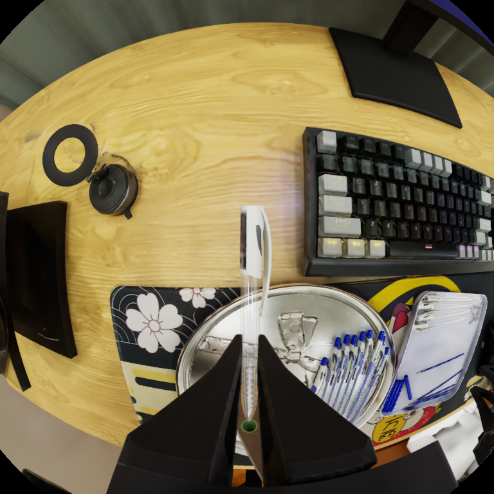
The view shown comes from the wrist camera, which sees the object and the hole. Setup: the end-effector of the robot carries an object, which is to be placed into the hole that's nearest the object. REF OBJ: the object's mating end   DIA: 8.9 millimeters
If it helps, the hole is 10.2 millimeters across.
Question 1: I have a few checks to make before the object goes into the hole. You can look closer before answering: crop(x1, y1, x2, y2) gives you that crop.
crop(200, 370, 300, 470)
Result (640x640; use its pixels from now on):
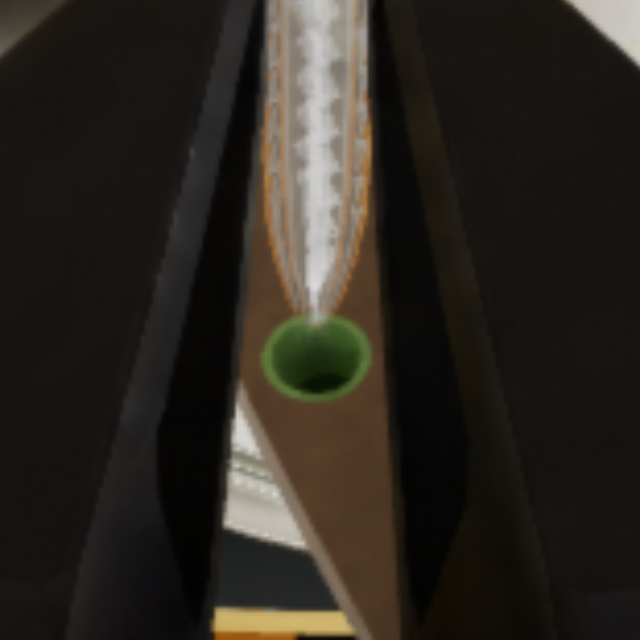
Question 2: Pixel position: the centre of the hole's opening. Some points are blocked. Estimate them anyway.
(316, 356)
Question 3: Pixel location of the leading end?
(314, 315)
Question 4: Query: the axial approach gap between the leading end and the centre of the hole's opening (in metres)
0.0215
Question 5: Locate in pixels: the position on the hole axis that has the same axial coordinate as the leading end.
(299, 277)
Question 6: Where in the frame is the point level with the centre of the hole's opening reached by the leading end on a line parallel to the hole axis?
(329, 391)
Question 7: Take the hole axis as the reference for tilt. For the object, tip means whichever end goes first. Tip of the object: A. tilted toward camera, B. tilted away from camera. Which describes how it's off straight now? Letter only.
A
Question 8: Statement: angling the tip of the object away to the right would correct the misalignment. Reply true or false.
true
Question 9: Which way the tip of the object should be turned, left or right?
It should be turned to the right.
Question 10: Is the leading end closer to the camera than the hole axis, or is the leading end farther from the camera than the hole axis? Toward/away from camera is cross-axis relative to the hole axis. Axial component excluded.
Closer
